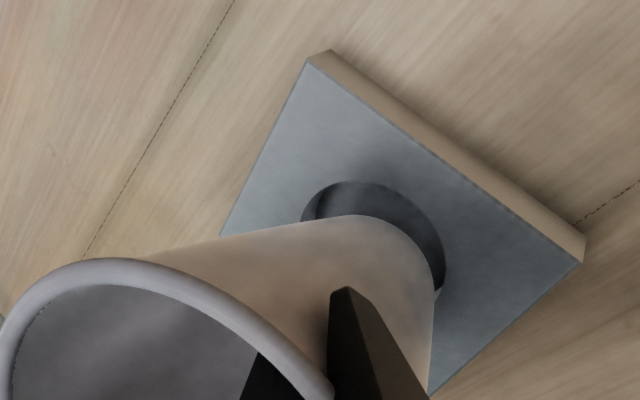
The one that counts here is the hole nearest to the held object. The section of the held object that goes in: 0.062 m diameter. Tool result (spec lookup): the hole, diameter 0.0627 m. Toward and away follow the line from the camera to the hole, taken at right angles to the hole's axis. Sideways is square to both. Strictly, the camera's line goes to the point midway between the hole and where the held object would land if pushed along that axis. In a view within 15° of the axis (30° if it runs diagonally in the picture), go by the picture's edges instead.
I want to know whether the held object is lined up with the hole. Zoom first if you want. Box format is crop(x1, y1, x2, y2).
crop(200, 80, 520, 400)
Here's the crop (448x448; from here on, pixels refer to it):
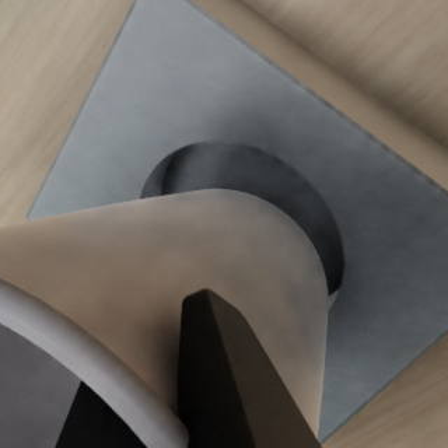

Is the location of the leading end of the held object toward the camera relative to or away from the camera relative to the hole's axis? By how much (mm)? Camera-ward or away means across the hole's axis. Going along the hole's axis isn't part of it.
away, 6.5 mm

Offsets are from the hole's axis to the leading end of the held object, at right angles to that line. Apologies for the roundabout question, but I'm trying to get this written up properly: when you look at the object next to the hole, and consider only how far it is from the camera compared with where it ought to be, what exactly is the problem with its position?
It's too far from the camera

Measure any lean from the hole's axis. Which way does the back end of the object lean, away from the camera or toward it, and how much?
Toward the camera, 8.8 degrees.

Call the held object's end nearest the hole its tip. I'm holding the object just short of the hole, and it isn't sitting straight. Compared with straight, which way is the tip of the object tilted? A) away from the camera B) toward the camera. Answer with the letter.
A

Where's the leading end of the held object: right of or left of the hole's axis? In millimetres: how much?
right, 6.1 mm

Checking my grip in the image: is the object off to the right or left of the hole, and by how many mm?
Right, 6.1 mm

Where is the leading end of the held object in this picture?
(230, 283)

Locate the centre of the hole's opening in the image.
(234, 244)

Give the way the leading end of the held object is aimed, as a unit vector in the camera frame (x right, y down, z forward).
[0.42, -0.25, 0.87]

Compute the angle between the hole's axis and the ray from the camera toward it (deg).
37.3 degrees

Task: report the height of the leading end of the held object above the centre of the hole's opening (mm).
6.8 mm

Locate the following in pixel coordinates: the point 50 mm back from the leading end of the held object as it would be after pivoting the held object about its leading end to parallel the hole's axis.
(144, 393)

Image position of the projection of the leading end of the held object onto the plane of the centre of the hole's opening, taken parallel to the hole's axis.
(239, 271)

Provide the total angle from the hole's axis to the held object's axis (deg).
9.2 degrees
